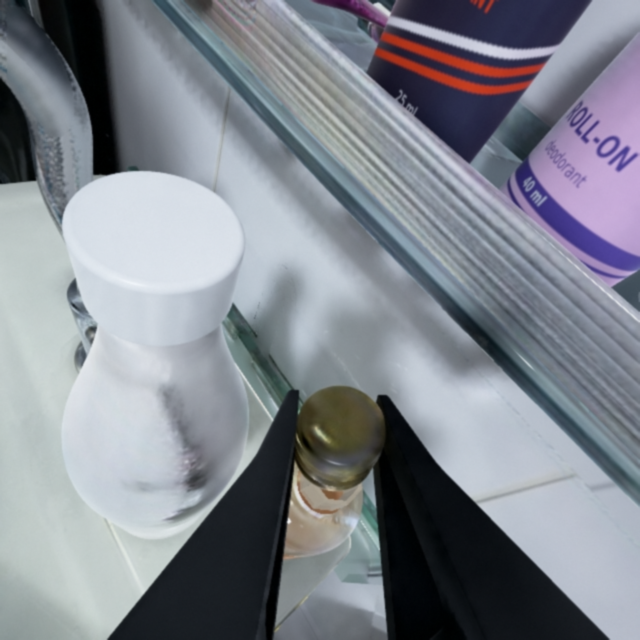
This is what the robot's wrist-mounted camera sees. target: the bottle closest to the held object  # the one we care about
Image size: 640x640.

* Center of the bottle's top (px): (337,474)
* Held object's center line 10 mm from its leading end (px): (338,434)
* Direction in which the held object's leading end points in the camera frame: [-0.09, 0.66, 0.74]
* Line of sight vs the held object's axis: 23°
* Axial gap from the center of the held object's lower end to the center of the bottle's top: 21.8 mm
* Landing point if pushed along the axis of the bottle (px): (311,463)
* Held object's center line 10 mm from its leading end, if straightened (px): (346,438)
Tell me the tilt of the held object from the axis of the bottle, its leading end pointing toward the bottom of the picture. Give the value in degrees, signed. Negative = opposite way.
6
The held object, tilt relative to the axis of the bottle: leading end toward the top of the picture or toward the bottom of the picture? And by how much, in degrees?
Down, 6°
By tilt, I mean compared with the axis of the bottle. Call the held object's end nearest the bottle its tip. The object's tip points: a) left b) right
b
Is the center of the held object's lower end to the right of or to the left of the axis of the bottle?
Left
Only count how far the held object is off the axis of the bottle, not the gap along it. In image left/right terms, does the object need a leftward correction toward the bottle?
No
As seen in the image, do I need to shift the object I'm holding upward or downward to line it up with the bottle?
downward
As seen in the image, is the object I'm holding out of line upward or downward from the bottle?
upward
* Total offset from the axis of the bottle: 10.4 mm
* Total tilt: 16°
